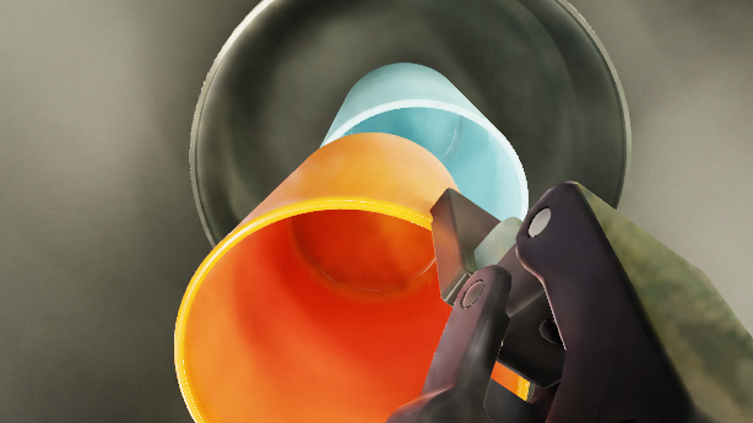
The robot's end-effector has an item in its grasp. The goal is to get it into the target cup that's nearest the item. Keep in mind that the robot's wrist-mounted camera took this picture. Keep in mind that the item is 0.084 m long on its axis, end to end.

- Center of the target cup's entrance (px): [415, 205]
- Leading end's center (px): [373, 214]
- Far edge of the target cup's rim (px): [423, 297]
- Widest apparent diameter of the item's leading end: 176 px
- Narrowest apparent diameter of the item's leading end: 162 px
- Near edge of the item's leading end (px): [364, 130]
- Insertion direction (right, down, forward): [0.03, -0.33, 0.94]
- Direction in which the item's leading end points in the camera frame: [0.11, -0.27, 0.96]
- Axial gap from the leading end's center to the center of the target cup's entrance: 3.0 cm
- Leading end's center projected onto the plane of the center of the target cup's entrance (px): [371, 174]
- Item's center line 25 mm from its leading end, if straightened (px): [374, 255]
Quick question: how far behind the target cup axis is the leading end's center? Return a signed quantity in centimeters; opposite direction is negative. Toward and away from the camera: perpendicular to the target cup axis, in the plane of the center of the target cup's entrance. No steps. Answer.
-1.3
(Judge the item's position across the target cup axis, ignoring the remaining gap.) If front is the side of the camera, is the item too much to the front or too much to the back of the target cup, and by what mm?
Too much to the front, 13 mm.
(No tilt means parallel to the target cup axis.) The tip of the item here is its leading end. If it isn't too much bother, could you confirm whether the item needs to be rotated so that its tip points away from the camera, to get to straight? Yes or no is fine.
No
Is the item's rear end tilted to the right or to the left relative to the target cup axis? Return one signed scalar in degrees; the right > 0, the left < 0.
-5
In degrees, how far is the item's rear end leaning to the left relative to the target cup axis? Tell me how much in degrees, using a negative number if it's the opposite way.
5
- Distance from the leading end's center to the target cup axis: 1.9 cm
